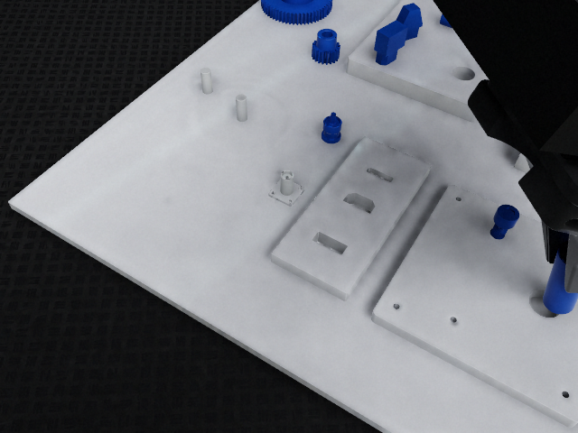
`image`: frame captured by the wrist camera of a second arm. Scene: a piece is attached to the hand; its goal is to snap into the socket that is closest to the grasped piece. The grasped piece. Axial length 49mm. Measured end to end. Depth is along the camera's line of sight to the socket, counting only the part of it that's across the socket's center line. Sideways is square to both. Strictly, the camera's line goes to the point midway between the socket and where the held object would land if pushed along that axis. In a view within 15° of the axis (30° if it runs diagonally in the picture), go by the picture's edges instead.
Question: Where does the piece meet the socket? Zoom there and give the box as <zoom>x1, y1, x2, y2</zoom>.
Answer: <zoom>478, 240, 578, 340</zoom>
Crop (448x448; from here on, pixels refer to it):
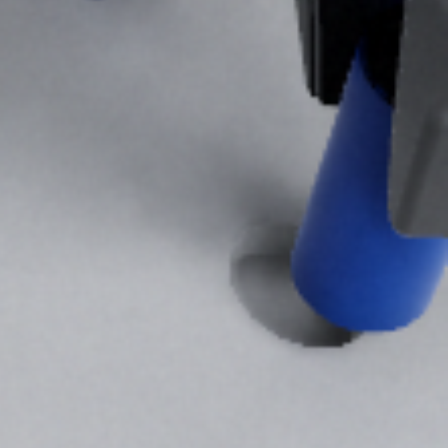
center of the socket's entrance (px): (302, 283)
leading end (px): (361, 274)
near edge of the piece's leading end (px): (328, 322)
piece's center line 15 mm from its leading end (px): (384, 213)
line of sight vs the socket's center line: 39°
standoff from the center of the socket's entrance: 4.6 mm
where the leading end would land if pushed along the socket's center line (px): (346, 293)
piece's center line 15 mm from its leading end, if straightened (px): (413, 206)
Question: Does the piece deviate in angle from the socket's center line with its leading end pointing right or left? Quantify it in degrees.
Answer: right, 7°
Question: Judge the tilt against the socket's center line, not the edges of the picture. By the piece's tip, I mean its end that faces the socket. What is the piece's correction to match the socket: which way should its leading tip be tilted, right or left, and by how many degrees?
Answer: Left, 7 degrees
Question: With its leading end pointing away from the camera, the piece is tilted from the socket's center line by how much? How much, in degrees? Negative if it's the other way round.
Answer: +11
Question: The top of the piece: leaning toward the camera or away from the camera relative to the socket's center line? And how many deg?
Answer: toward, 11°
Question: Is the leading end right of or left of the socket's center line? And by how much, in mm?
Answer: right, 4.6 mm
